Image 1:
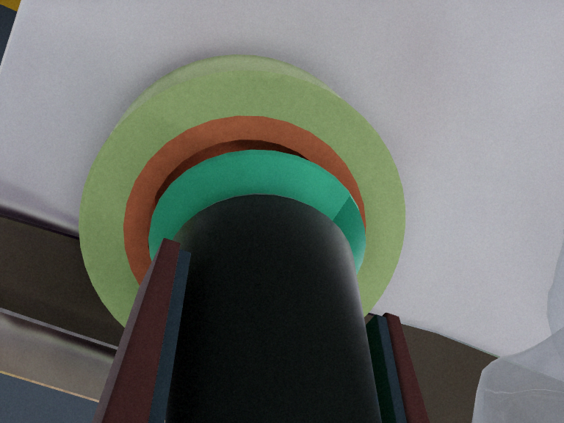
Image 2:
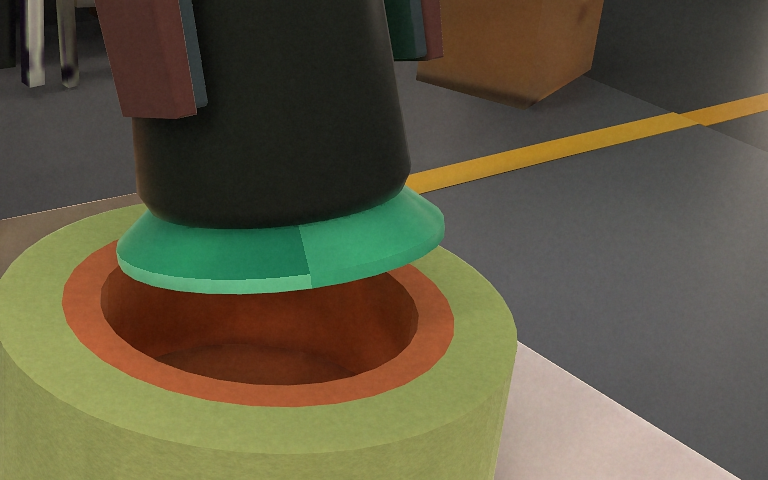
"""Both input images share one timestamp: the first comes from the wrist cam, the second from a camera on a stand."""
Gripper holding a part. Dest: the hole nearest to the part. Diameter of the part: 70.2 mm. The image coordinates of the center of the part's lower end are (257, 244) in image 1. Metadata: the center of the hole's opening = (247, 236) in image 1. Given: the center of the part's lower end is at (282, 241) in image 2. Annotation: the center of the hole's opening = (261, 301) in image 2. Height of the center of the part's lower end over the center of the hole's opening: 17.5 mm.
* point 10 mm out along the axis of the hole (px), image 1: (249, 248)
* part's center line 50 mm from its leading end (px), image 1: (260, 367)
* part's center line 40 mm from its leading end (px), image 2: (264, 57)
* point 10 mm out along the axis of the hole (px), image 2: (264, 262)
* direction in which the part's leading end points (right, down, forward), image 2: [0.07, 0.96, 0.28]
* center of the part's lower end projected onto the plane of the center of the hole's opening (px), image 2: (275, 312)
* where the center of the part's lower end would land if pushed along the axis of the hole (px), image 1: (254, 223)
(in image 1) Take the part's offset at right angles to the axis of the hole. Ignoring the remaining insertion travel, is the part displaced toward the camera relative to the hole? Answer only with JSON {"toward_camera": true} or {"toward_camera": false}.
{"toward_camera": true}
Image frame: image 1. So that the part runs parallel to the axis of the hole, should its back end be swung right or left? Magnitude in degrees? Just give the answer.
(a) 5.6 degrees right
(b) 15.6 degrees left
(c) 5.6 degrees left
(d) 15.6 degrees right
a
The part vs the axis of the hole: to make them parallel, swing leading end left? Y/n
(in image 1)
yes
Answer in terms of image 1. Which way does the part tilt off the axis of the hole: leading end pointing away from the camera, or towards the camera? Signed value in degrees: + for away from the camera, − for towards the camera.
-12.8
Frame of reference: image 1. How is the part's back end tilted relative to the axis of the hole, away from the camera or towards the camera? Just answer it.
away
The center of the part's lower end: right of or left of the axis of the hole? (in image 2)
right
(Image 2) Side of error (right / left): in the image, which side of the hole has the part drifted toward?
Right
